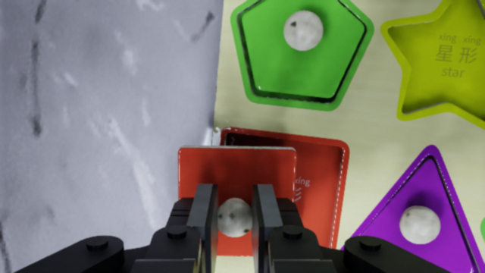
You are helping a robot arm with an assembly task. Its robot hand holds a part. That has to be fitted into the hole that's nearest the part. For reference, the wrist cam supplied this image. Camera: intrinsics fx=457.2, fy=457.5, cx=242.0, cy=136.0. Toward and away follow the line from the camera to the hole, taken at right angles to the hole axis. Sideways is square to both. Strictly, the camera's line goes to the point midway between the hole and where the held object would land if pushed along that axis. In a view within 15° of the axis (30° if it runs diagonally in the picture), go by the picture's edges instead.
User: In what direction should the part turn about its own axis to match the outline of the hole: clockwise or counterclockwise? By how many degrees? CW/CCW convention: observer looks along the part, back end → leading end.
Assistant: 4 degrees clockwise
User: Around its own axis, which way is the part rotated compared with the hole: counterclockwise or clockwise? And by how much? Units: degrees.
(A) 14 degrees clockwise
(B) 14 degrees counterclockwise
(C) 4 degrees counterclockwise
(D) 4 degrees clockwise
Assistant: C
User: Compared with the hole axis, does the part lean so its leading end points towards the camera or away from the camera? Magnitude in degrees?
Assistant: 1 degree towards
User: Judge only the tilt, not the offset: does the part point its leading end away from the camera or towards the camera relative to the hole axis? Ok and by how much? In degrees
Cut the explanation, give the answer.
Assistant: 1 degree towards
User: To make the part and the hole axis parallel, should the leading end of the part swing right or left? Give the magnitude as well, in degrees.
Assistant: 11 degrees right
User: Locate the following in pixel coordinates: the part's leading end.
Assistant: [236, 200]
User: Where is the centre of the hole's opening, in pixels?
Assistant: [276, 196]
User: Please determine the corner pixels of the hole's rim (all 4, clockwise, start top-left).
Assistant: [224, 131], [344, 146], [328, 260], [214, 242]
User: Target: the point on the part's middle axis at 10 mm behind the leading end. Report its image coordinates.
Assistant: [236, 211]
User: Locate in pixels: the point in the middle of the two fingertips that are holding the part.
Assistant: [235, 218]
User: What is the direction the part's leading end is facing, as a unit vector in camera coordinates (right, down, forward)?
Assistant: [0.00, -0.25, 0.97]
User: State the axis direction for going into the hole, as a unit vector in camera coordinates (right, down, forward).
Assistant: [0.16, -0.16, 0.97]
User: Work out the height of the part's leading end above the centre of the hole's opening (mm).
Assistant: 8
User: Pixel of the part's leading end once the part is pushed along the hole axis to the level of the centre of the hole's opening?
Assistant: [240, 194]
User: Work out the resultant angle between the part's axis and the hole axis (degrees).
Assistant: 11
